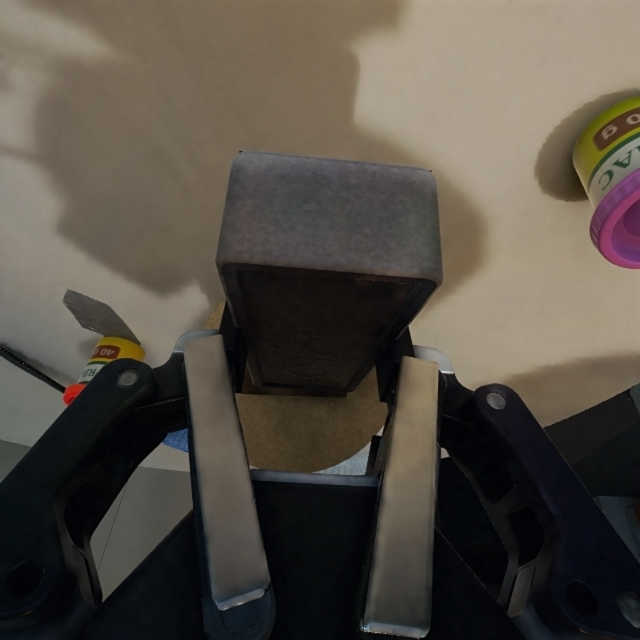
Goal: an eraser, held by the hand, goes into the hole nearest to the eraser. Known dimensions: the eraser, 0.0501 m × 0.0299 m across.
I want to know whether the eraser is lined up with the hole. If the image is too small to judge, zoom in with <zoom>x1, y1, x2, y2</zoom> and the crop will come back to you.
<zoom>0, 120, 370, 490</zoom>
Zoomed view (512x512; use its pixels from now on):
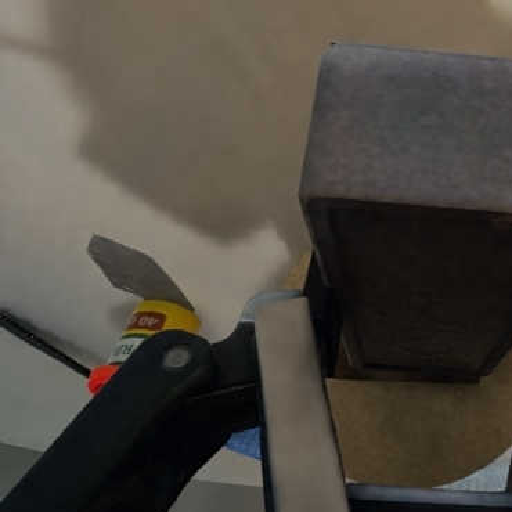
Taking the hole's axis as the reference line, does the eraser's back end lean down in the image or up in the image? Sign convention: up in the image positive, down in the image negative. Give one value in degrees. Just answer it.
4
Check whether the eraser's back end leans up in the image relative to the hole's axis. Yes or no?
yes
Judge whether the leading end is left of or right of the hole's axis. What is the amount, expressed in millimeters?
6.6 mm right
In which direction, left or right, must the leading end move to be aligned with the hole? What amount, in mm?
6.6 mm left
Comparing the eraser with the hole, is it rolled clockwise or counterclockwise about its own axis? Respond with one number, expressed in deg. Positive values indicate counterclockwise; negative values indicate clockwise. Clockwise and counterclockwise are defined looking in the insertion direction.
0
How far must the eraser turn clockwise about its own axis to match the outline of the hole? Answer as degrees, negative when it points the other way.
0
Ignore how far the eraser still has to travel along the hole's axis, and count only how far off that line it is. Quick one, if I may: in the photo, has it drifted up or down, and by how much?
Down, 1.2 mm
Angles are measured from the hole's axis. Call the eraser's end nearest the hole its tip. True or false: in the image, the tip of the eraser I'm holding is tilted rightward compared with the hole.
False
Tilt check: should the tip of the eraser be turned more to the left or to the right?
right
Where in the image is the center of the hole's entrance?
(407, 334)
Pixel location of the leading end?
(423, 334)
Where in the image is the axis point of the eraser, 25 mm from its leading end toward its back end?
(427, 313)
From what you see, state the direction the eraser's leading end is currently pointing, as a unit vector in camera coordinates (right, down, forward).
[-0.09, 0.36, 0.93]
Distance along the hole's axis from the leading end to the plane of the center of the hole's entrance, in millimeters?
Unclear from nearly end-on: roughly 0 to 21 mm. A side view would settle it.
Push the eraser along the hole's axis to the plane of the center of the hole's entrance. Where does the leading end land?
(424, 337)
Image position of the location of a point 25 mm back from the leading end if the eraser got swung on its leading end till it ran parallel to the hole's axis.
(413, 318)
